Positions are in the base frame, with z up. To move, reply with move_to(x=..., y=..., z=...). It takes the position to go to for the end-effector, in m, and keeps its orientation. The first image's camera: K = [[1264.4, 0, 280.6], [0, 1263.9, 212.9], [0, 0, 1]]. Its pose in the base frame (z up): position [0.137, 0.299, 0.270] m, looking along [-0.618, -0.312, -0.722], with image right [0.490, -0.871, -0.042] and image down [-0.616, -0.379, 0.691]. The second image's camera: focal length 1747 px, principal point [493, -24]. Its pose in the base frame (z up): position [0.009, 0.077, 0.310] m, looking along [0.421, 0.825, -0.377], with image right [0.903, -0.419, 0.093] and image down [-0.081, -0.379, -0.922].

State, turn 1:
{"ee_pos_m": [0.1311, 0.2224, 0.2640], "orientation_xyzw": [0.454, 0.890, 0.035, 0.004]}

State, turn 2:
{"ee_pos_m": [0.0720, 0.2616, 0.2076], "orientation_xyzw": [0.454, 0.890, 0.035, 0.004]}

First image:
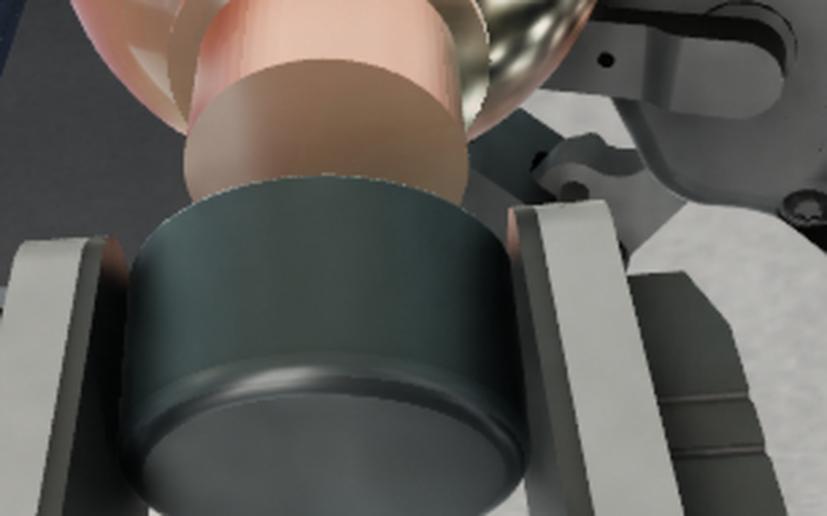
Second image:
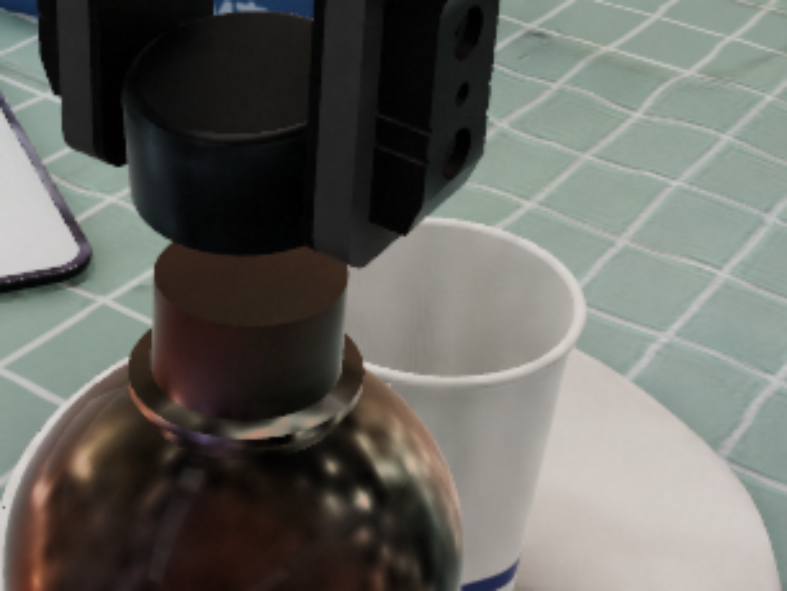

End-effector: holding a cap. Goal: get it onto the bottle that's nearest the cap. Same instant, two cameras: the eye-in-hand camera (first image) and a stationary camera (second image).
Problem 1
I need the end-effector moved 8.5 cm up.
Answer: move_to(x=0.0720, y=0.2616, z=0.2926)
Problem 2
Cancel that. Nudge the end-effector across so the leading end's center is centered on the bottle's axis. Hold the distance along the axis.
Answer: move_to(x=0.0724, y=0.2617, z=0.2076)
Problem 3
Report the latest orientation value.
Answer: [0.454, 0.890, 0.035, 0.004]
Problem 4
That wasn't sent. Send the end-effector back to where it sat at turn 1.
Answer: move_to(x=0.1311, y=0.2224, z=0.2640)
